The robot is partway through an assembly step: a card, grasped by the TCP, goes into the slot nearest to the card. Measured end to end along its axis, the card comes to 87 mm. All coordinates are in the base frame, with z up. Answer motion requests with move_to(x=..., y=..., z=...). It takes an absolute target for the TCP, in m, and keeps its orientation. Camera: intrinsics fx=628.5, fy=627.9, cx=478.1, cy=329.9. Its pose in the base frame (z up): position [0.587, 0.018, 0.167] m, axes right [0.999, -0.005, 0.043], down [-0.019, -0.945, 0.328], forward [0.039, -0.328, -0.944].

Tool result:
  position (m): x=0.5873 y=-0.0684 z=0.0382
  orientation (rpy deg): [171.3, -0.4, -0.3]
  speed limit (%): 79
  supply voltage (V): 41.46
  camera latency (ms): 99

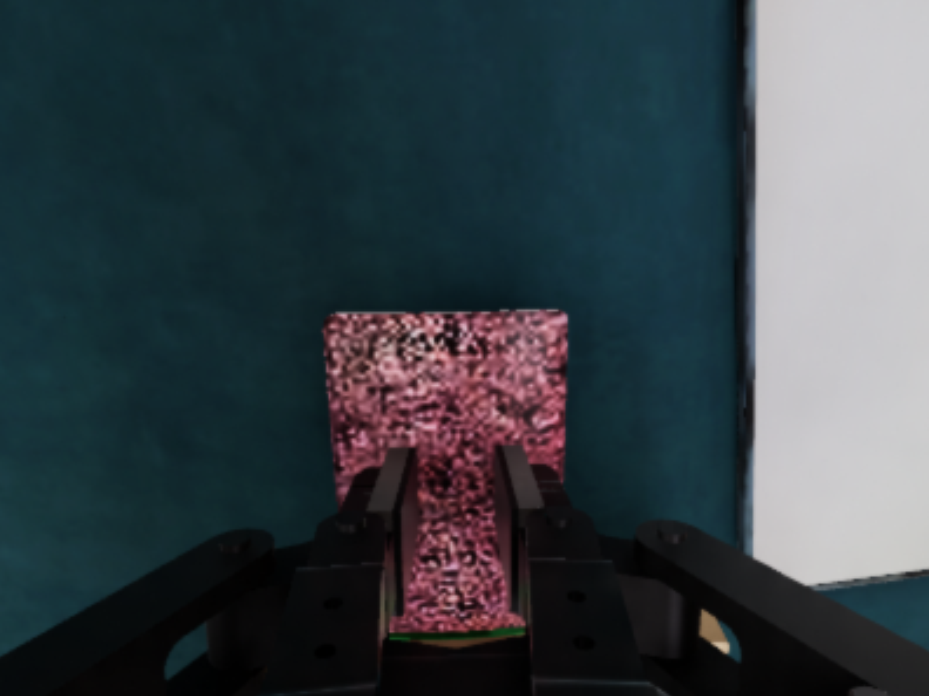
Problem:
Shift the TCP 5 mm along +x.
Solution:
move_to(x=0.5923, y=-0.0684, z=0.0382)
